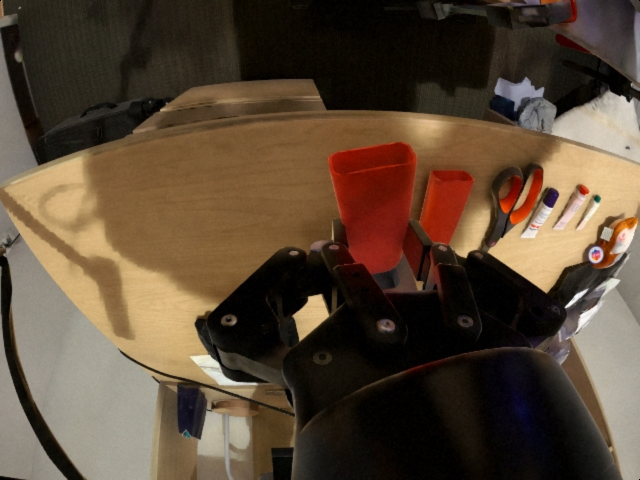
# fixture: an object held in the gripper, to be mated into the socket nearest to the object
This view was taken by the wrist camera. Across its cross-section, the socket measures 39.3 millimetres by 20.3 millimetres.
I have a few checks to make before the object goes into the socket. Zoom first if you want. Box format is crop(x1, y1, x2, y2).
crop(190, 140, 430, 380)
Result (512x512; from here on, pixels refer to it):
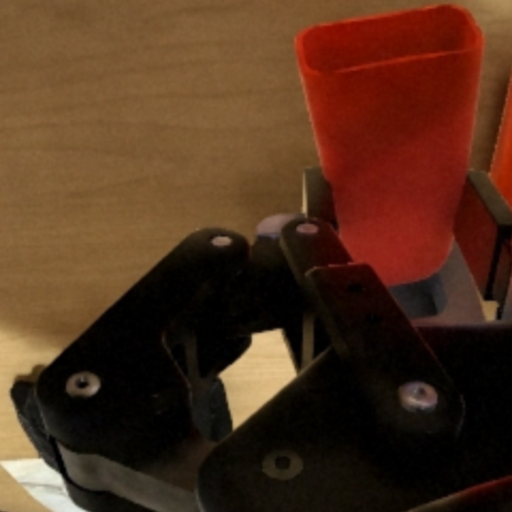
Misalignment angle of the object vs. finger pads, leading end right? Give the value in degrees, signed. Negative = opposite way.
10
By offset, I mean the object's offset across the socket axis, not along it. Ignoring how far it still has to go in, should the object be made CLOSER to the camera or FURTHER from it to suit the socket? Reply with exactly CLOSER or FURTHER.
CLOSER
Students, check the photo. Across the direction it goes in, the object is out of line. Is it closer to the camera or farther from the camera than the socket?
Farther
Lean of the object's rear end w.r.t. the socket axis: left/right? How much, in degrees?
6° left
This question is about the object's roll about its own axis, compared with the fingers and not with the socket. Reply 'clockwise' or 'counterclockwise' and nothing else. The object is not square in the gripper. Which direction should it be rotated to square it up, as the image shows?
clockwise
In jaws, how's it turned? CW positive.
-7°
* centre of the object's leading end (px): (397, 268)
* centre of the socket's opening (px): (392, 296)
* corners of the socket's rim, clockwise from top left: (333, 280), (436, 264), (450, 312), (343, 331)
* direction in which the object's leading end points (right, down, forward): [0.18, 0.57, 0.80]
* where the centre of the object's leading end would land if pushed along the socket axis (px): (397, 272)
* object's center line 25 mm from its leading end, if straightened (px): (404, 231)
